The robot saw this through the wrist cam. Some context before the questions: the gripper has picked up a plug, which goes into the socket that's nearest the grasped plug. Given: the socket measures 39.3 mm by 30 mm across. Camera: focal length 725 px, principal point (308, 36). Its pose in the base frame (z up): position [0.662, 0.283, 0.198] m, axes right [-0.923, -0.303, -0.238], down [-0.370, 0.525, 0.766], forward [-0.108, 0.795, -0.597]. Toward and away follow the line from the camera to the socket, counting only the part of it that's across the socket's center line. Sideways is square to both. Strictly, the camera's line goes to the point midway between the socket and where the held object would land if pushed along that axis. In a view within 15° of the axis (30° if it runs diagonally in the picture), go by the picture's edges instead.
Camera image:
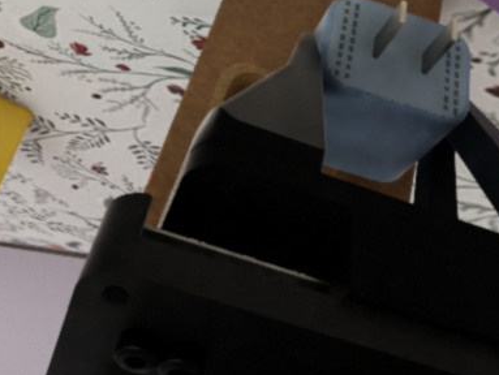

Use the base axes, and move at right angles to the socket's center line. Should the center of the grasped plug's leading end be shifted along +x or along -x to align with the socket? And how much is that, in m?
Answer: +x, 0.0140 m
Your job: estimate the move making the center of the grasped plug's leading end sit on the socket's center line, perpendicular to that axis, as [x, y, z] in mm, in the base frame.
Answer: [14.0, 0.0, -2.5]
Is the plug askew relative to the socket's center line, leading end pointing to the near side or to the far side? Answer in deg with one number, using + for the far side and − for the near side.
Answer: -1
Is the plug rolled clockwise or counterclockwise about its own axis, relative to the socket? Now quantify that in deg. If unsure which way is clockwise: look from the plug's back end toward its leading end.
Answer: counterclockwise, 5°
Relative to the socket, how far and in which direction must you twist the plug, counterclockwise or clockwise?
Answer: Twist it 5° clockwise.
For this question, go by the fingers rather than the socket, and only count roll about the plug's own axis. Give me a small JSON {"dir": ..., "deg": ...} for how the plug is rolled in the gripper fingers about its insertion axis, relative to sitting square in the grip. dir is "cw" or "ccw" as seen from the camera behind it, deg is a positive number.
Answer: {"dir": "ccw", "deg": 2}
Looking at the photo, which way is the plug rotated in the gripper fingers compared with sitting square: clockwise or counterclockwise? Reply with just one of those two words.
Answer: counterclockwise
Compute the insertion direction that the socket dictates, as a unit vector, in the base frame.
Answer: [0.00, 1.00, 0.00]
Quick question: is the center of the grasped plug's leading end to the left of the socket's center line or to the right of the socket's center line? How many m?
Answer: right, 0.0141 m
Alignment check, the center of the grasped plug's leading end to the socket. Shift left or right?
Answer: left
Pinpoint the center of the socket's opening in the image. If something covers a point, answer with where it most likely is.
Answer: (282, 127)
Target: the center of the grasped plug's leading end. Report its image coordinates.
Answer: (343, 125)
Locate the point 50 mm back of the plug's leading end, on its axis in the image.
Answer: (420, 31)
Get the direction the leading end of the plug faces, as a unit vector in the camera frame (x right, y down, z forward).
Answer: [-0.31, 0.53, 0.79]
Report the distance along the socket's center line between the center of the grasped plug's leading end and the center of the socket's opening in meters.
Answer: 0.0185 m
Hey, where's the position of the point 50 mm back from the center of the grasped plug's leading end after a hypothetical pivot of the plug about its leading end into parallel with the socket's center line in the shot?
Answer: (418, 31)
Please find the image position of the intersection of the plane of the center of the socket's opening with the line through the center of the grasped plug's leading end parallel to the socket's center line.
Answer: (322, 151)
